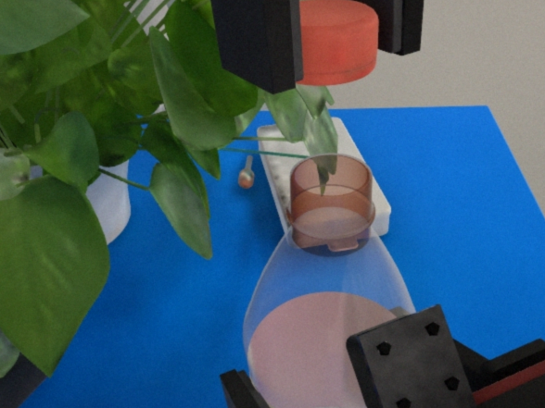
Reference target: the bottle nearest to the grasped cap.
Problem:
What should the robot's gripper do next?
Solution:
Swing the grasped cap's top 2° towards the camera, pivoting on its lower end. Shift the grasped cap 2.5 mm right and 5.2 mm towards the camera. Then slide it straight on.
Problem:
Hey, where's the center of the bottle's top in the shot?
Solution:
[330, 174]
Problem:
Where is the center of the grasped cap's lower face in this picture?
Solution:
[322, 65]
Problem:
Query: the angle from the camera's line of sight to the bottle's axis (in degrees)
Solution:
57
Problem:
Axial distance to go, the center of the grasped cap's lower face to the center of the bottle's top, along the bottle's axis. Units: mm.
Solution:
33.1 mm
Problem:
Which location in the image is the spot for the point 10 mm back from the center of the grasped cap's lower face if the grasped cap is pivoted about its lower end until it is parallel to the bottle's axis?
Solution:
[322, 30]
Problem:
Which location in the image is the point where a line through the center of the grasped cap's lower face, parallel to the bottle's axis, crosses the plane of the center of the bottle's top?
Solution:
[322, 165]
